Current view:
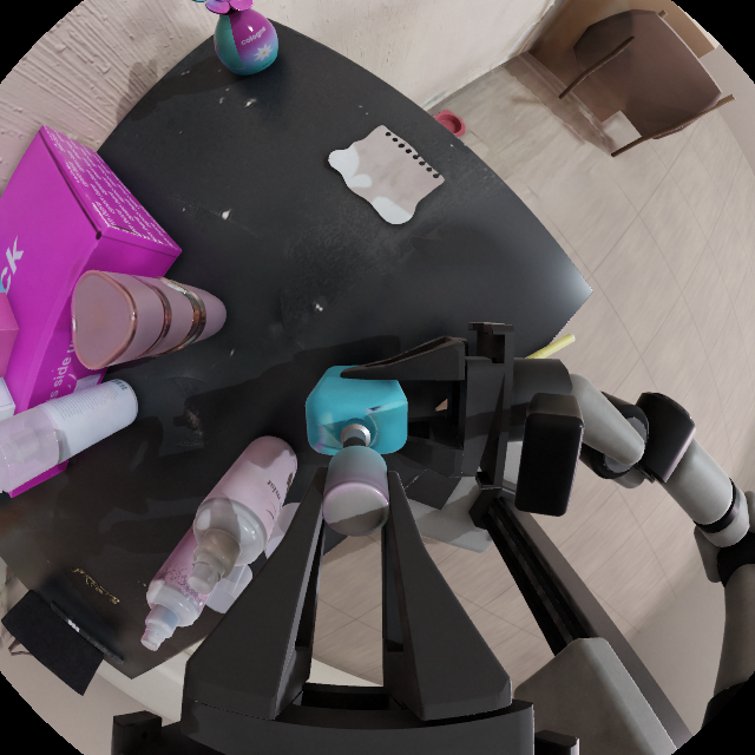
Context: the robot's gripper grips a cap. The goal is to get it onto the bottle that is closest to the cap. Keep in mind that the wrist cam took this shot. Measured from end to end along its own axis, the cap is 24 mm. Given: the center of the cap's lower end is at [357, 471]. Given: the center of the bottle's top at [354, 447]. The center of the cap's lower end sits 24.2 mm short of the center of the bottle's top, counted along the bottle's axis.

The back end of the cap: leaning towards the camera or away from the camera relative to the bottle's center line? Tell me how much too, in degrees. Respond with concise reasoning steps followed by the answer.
If it were straight, the cap would be seen about 27° from end-on
It's seen about 31° from end-on
Its back end leans 31 - 27 = 4° away from the camera, so its leading end points towards the camera
Answer: away, 4°
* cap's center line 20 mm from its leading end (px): [355, 504]
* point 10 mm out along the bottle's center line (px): [354, 457]
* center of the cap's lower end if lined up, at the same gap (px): [353, 473]
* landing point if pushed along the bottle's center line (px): [358, 446]
